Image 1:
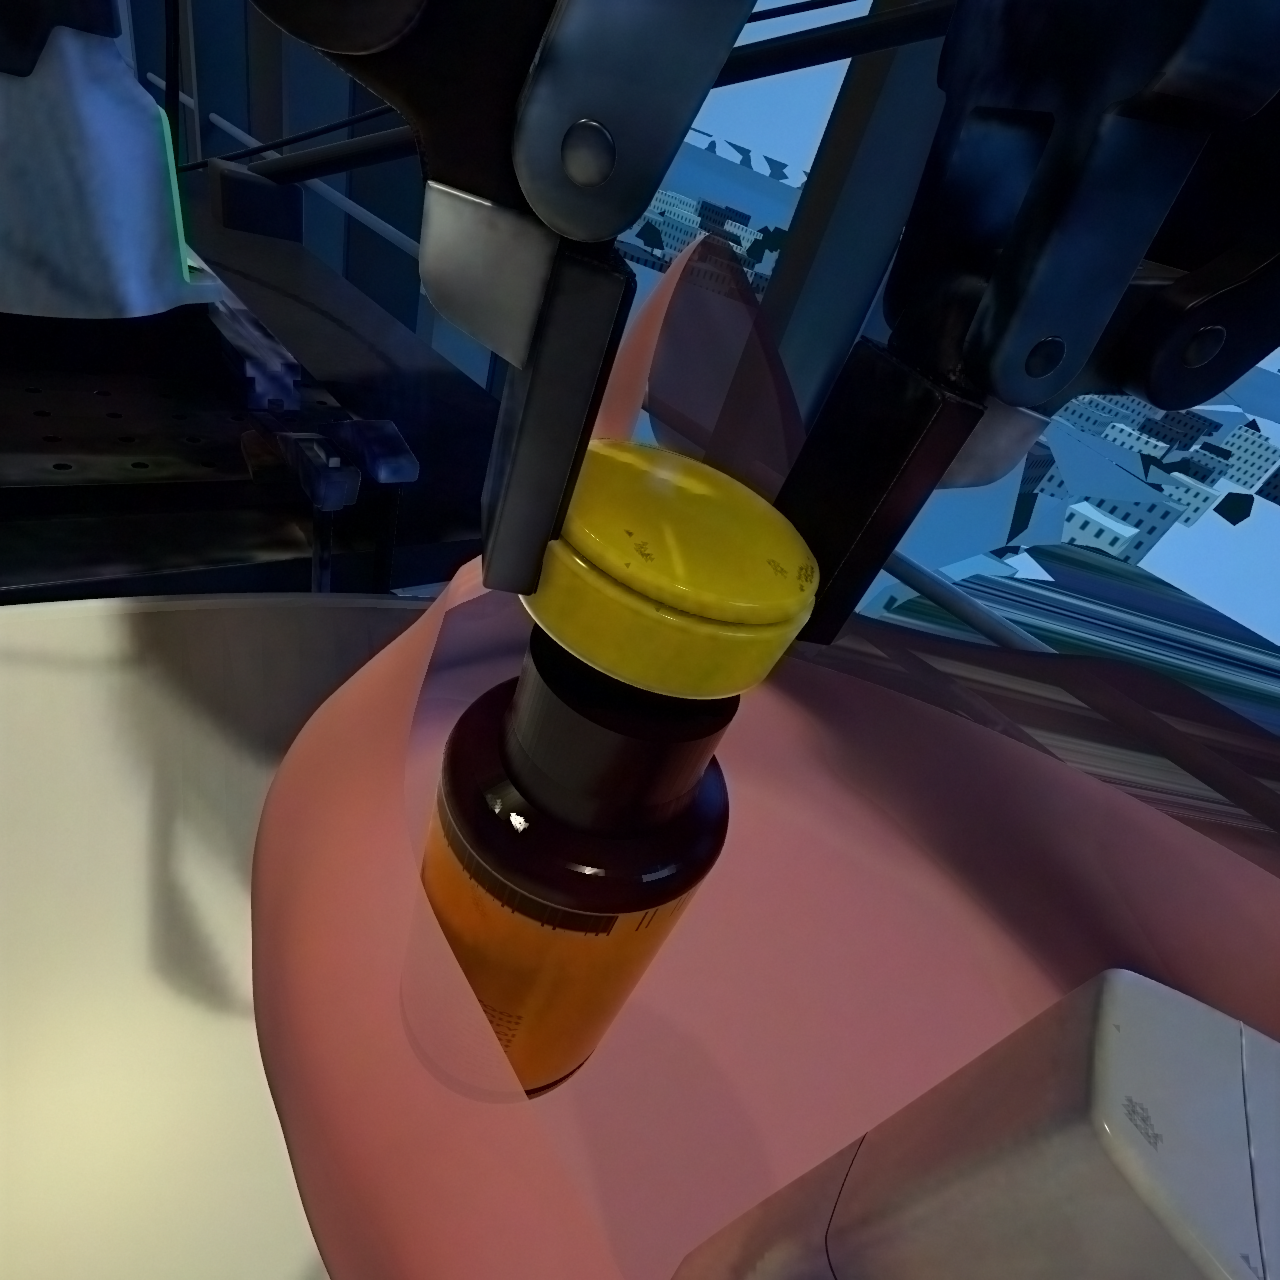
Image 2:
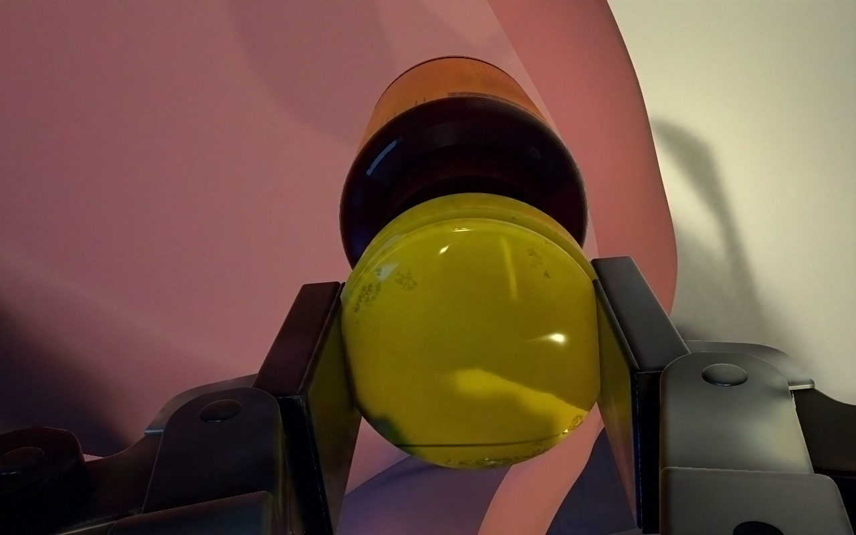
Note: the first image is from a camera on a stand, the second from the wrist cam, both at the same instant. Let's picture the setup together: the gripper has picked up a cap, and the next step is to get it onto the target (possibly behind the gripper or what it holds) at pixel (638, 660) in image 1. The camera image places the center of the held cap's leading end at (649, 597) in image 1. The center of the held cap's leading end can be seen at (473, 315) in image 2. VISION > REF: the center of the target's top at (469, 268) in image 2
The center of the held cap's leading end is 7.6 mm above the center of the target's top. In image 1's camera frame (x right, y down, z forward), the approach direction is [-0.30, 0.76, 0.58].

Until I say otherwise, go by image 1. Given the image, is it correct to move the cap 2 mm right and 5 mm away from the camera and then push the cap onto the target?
No. That move goes the wrong way. Swing the cap's rear end 3° left, pivoting on its leading end. Shift the cap 2 mm right and 5 mm toward the camera. Then guide it straight on.
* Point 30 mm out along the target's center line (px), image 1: (713, 472)
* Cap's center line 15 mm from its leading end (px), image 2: (472, 356)
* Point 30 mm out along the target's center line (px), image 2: (479, 348)
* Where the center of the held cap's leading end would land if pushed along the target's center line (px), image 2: (470, 296)
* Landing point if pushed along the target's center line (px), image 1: (633, 637)
